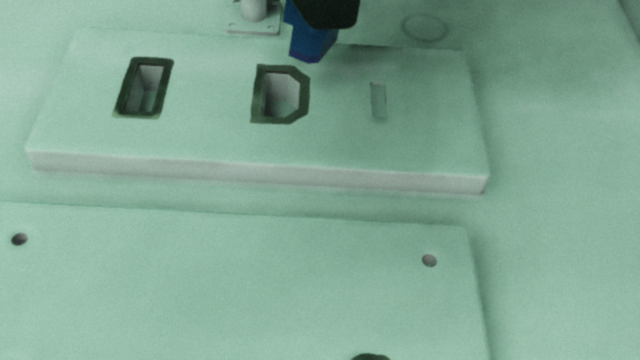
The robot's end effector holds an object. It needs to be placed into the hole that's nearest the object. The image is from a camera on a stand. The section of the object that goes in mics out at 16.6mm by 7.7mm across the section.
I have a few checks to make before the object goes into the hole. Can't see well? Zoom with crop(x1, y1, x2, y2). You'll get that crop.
crop(240, 0, 410, 170)
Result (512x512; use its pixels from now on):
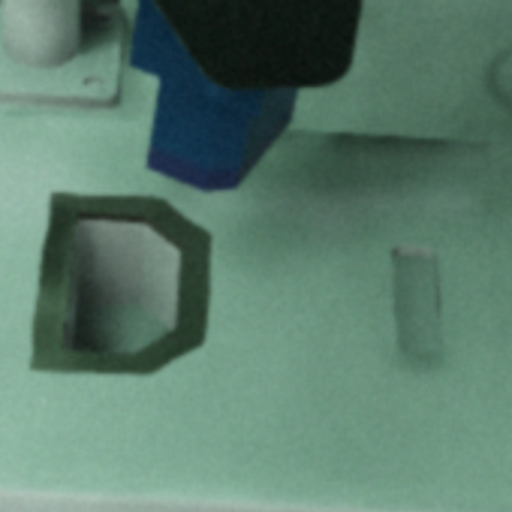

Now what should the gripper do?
Swing the object's top 5.9° left and 4.1° to the near side, pivoting on its lower end. Turn it 21.4° counterclockwise, as seen from its top. Move the object 8 mm left and 6 mm to the near side. Then guide it straight in.

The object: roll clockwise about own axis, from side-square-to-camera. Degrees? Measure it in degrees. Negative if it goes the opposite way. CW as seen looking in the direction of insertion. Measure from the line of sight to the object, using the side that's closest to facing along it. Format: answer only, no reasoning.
18.0
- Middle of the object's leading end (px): (224, 138)
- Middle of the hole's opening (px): (124, 283)
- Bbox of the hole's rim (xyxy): [64, 214, 179, 353]
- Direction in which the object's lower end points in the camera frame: [-0.17, 0.68, 0.72]
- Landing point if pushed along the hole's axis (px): (217, 242)
